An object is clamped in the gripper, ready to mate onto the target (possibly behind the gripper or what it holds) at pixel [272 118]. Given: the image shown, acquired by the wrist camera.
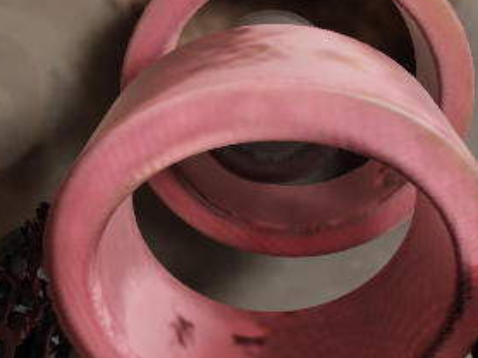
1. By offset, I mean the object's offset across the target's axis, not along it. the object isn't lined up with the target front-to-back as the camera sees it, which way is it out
back, away from the camera

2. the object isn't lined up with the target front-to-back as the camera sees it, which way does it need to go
forward, toward the camera

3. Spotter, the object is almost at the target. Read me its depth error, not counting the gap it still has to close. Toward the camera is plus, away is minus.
-16.5 mm
